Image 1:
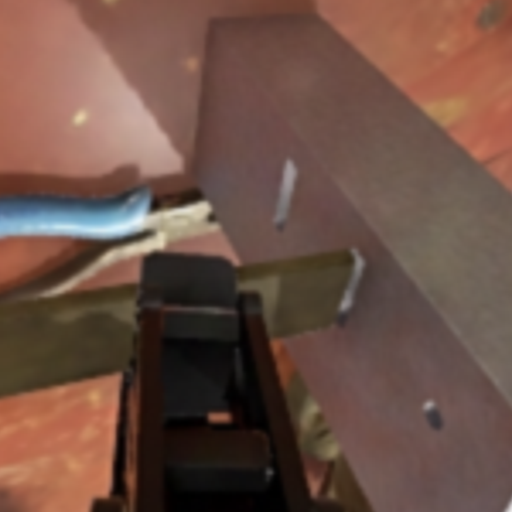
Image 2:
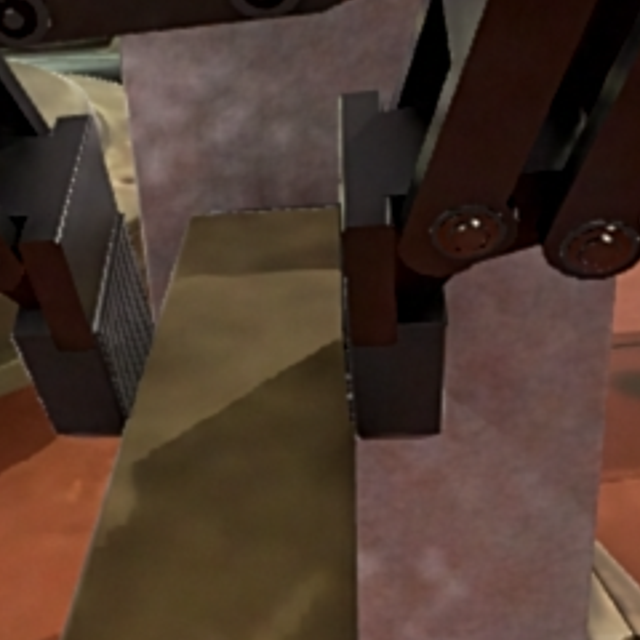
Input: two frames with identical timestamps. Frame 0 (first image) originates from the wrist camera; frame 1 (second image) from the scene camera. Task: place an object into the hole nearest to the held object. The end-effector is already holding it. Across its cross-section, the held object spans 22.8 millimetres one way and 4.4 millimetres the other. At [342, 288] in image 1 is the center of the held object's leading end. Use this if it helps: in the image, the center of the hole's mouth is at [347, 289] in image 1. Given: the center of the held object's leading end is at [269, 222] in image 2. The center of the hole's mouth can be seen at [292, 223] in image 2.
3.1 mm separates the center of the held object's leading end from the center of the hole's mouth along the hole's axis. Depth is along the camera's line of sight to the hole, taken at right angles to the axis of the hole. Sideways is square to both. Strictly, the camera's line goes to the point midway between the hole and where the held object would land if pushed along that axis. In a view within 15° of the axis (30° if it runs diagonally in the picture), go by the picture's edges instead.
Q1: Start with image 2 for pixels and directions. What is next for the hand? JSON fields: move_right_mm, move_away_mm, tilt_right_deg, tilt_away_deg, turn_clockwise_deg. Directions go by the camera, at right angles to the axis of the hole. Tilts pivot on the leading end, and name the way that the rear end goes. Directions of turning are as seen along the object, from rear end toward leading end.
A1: {"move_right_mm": 3.1, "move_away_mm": 1.6, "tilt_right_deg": 3, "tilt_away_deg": -2, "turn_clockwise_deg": 0}

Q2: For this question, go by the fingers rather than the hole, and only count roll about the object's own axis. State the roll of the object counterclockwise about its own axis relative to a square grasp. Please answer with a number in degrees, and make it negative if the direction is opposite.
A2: -1
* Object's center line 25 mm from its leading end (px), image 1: [244, 306]
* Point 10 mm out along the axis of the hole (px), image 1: [311, 299]
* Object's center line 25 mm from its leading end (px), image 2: [257, 310]
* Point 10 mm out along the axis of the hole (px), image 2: [293, 252]
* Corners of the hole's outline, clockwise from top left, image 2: [207, 211], [377, 200], [377, 236], [210, 246]
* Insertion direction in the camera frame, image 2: [0.14, -0.43, 0.89]
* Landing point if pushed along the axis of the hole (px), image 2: [269, 214]
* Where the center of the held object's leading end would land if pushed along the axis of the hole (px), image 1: [353, 285]

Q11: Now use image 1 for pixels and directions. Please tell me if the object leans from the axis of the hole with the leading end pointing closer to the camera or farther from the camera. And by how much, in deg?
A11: 2° farther
